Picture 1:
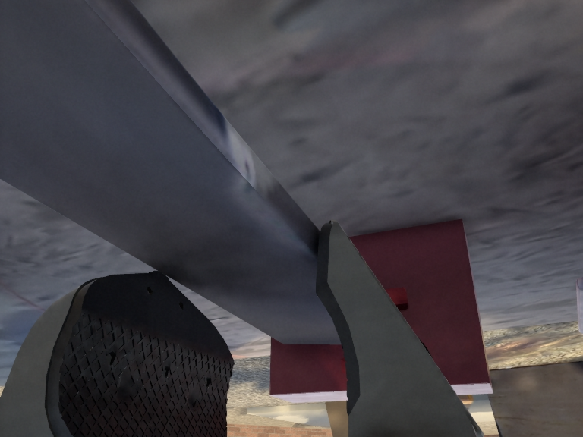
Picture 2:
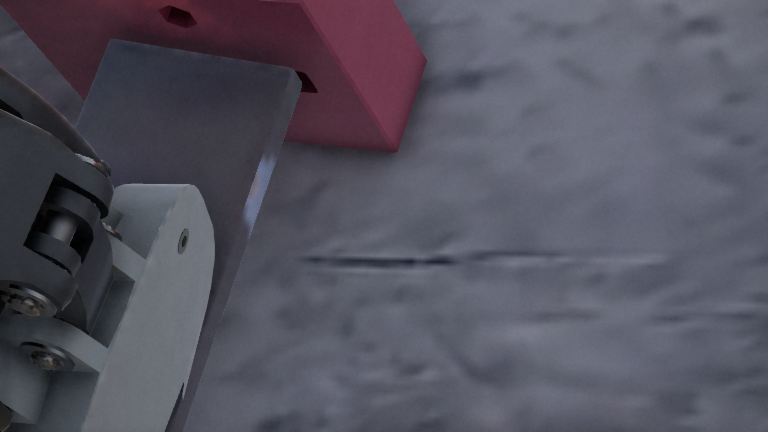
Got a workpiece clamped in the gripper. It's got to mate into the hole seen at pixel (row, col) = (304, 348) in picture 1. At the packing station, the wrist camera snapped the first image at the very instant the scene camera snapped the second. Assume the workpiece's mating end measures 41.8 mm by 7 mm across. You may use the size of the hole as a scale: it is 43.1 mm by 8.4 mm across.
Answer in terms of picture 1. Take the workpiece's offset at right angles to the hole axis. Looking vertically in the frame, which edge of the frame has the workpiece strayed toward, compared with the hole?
The bottom edge

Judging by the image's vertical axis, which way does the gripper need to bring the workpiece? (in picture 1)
Up

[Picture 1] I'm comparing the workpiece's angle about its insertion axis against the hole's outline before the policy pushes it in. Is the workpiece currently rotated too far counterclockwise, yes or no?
No.

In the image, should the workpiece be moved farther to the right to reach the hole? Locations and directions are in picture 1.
Yes
